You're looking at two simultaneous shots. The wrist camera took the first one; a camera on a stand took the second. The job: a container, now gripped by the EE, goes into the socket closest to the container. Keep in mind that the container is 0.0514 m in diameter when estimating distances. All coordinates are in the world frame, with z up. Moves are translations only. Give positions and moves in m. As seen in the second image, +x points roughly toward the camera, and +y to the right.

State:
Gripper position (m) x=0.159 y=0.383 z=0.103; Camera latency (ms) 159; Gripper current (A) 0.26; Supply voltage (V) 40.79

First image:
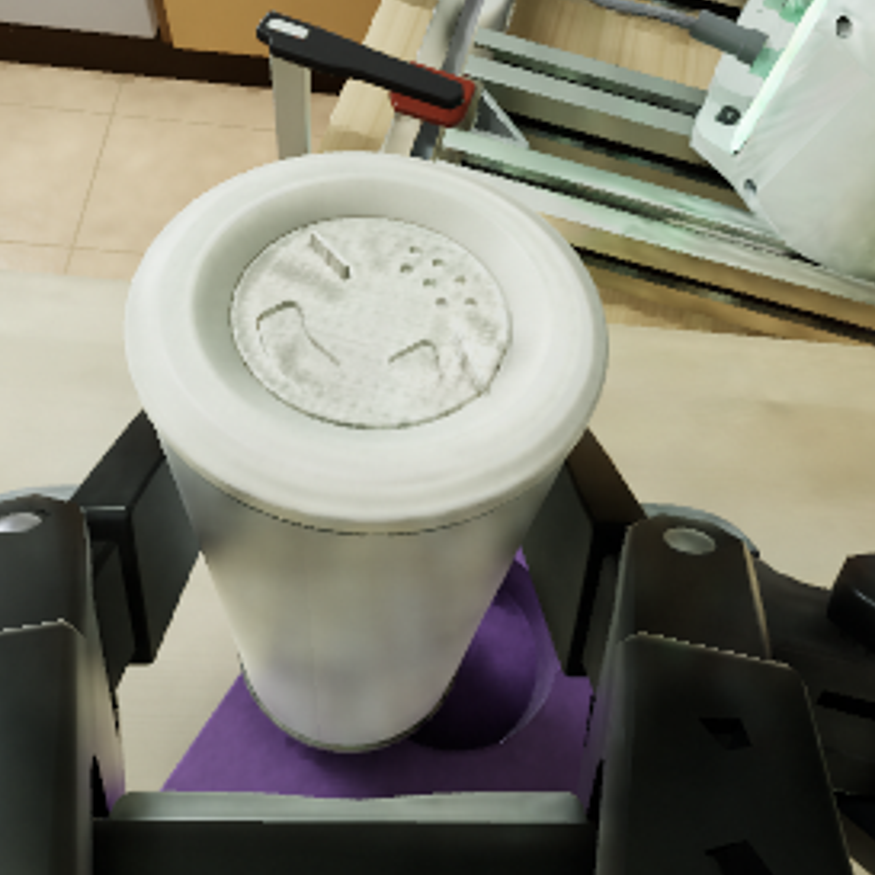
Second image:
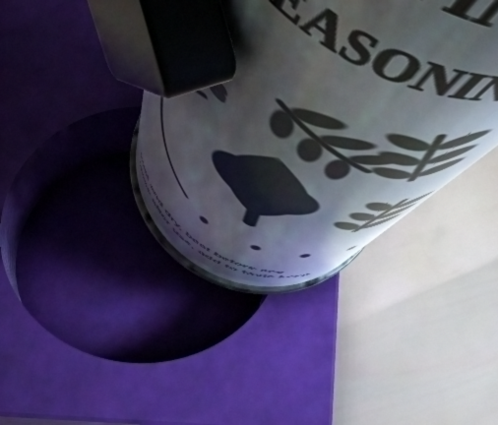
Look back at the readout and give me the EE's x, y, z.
x=0.159 y=0.383 z=0.103
